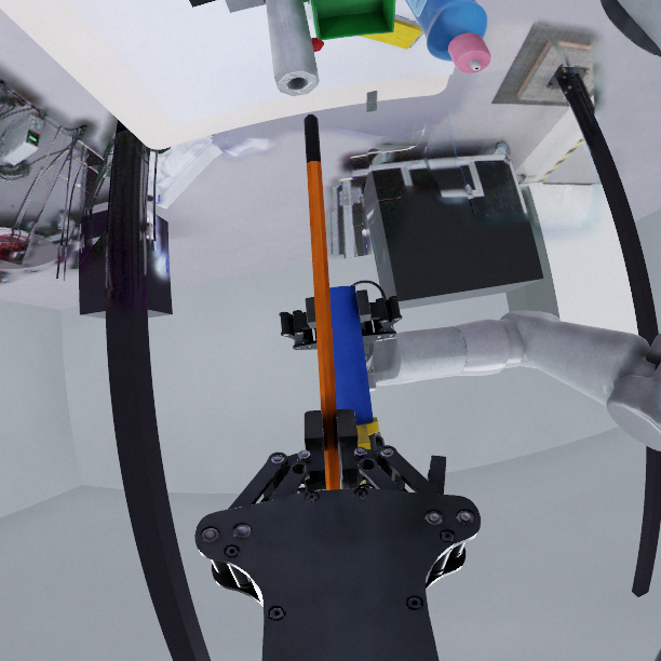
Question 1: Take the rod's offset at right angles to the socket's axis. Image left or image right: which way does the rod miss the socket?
Image right

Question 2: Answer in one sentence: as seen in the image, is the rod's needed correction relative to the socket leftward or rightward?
Its needed correction is leftward.

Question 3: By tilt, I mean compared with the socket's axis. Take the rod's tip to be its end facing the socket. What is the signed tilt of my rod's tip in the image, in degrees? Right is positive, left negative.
4°

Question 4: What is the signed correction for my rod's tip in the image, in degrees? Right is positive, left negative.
-4°

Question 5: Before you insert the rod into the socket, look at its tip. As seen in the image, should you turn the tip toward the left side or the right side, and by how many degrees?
The left side, 4 degrees

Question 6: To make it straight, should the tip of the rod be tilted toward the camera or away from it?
The tip should be tilted 4° away from the camera.

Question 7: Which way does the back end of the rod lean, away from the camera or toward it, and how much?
Away from the camera, 4 degrees.

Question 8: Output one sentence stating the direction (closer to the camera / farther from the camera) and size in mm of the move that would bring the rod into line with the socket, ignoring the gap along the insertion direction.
Move it 5.8 mm farther from the camera.

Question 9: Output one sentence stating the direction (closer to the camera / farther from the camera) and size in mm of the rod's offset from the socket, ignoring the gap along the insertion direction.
The rod is 5.8 mm closer to the camera.

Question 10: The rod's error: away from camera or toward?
Toward the camera.
